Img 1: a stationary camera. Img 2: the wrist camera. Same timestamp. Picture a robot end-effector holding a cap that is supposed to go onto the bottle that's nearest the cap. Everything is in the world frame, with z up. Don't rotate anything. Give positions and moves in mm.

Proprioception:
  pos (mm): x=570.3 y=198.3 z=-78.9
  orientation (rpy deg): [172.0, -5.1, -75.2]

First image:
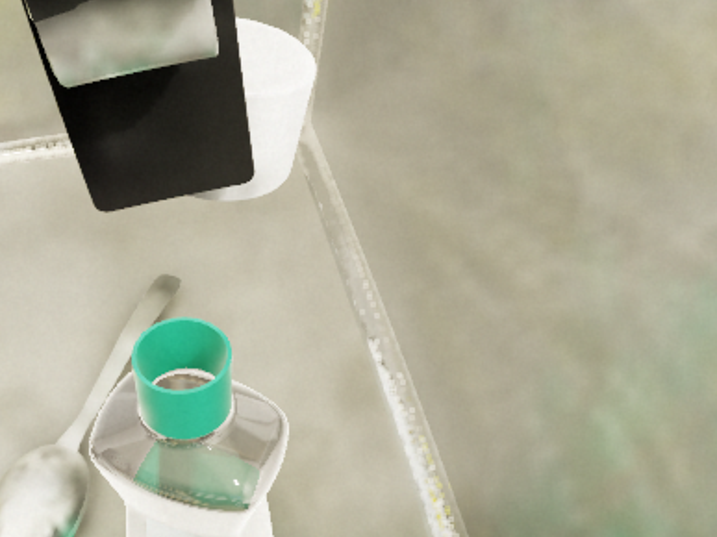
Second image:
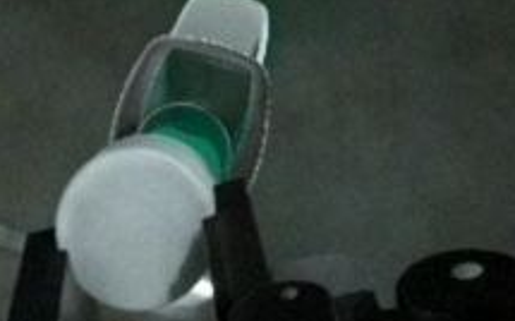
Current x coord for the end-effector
570.3 mm
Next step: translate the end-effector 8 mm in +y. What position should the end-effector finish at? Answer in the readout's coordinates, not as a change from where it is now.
x=570.3 y=206.3 z=-78.9
